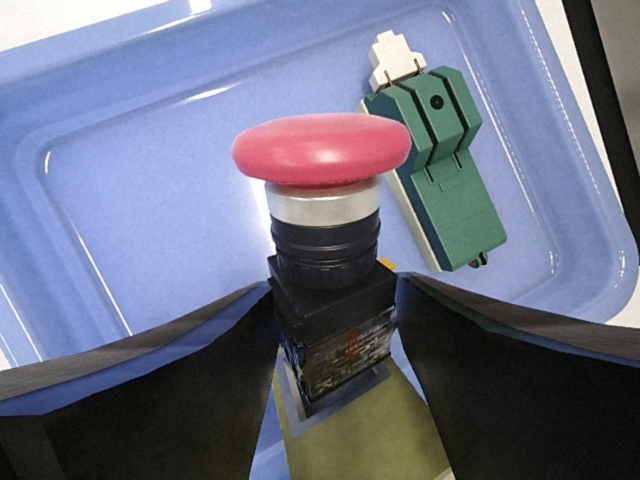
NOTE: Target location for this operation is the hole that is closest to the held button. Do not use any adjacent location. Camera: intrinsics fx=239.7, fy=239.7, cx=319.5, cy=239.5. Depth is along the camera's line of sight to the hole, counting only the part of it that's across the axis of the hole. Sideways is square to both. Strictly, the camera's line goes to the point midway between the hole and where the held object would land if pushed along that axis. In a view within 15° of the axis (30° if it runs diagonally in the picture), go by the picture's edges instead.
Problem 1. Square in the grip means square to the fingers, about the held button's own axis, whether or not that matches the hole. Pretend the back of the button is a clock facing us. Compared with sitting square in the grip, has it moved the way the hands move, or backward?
It has moved backward, 28.8°.
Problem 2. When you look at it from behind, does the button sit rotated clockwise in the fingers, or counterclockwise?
counterclockwise
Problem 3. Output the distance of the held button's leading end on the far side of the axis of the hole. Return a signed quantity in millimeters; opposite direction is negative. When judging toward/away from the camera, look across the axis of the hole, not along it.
-10.2
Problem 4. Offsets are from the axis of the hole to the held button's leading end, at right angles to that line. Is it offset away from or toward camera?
Toward
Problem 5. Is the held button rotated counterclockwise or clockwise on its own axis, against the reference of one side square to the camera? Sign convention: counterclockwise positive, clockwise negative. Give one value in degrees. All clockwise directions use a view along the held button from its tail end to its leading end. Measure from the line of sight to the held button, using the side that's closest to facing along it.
+27.8
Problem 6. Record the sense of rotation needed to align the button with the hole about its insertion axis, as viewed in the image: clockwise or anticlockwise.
clockwise
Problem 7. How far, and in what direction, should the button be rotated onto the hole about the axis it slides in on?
6.7 degrees clockwise
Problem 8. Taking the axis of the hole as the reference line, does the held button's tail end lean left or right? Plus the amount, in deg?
right, 14.9°
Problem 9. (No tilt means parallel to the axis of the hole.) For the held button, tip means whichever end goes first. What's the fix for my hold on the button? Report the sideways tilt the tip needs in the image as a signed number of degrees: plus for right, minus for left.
14.9°
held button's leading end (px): (331, 345)
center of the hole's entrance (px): (326, 364)
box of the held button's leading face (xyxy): [277, 304, 391, 406]
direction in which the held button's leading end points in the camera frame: [0.06, 0.86, 0.51]
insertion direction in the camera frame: [0.33, 0.80, 0.50]
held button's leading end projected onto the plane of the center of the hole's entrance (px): (347, 375)
